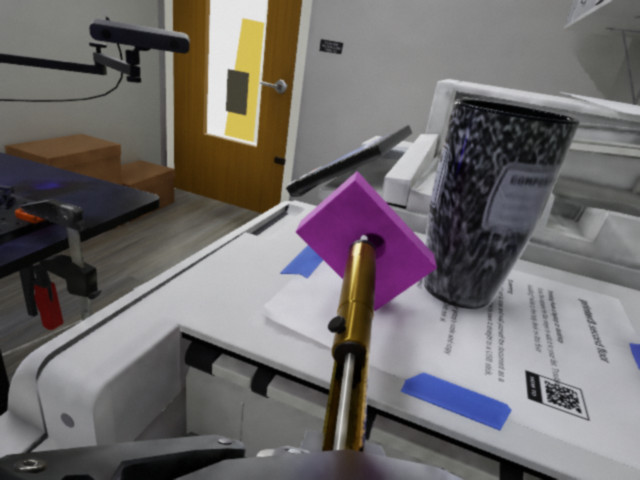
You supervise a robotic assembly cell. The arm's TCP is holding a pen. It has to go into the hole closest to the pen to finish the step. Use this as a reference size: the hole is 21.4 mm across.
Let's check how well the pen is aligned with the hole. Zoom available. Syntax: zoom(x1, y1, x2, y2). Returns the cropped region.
zoom(300, 180, 410, 290)
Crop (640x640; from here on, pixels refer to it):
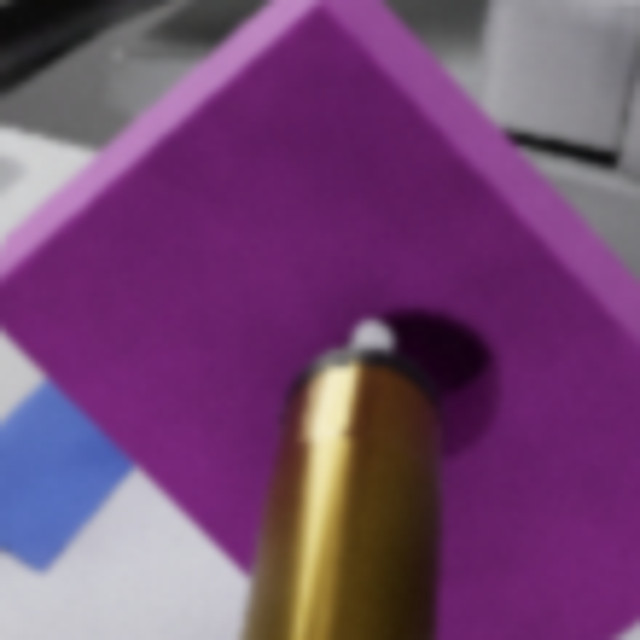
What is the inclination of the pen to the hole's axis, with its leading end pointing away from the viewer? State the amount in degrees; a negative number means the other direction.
-3
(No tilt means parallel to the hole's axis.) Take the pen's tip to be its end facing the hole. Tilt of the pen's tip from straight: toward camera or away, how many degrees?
Toward, 3°
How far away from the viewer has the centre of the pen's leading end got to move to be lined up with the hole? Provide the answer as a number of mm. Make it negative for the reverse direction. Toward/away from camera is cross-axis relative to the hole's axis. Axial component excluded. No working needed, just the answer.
6.4
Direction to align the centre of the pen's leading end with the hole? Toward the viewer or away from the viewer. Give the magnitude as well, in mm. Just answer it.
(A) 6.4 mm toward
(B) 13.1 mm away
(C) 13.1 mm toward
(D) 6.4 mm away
D
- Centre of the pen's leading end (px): (372, 338)
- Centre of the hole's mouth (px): (415, 388)
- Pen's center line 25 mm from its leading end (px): (361, 436)
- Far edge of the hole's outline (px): (408, 463)
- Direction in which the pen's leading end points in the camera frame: [0.15, -0.45, 0.88]
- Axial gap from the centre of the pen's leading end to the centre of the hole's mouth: 0.4 mm
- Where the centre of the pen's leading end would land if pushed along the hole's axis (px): (373, 337)
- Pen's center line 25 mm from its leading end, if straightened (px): (363, 426)
